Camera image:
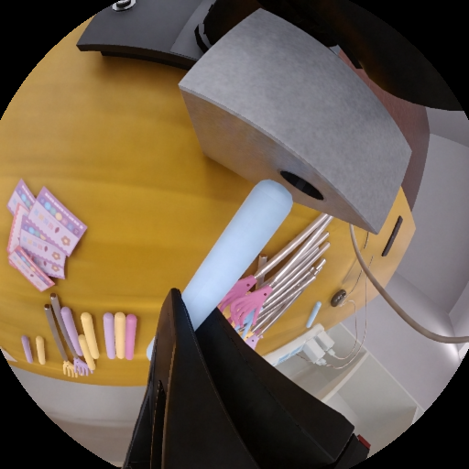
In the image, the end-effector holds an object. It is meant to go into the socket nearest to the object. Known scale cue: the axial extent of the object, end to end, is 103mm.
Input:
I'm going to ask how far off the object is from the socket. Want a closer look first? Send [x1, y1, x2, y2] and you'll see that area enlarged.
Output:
[170, 120, 390, 340]
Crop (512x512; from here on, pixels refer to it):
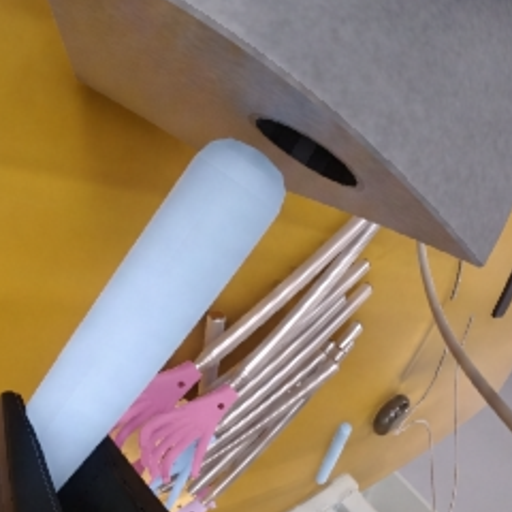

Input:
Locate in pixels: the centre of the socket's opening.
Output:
[306, 153]

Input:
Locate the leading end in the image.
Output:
[259, 152]

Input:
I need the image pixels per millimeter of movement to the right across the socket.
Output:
7.4

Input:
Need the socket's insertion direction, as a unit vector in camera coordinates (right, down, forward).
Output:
[0.51, -0.83, -0.21]

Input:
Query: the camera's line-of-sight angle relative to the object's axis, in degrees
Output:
82 deg

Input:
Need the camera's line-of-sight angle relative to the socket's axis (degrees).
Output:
77 deg

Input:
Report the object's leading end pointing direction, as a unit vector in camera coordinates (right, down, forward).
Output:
[0.56, -0.79, -0.24]

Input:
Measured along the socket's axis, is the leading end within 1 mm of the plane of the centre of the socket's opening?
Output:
no

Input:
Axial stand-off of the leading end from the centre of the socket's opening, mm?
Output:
4 mm

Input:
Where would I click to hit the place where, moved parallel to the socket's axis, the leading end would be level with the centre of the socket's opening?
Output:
[273, 130]

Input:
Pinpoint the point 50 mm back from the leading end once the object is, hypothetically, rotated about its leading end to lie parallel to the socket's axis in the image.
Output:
[80, 432]

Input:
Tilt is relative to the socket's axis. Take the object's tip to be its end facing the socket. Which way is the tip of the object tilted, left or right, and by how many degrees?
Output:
Right, 4 degrees

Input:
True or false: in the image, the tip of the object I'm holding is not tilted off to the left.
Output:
True
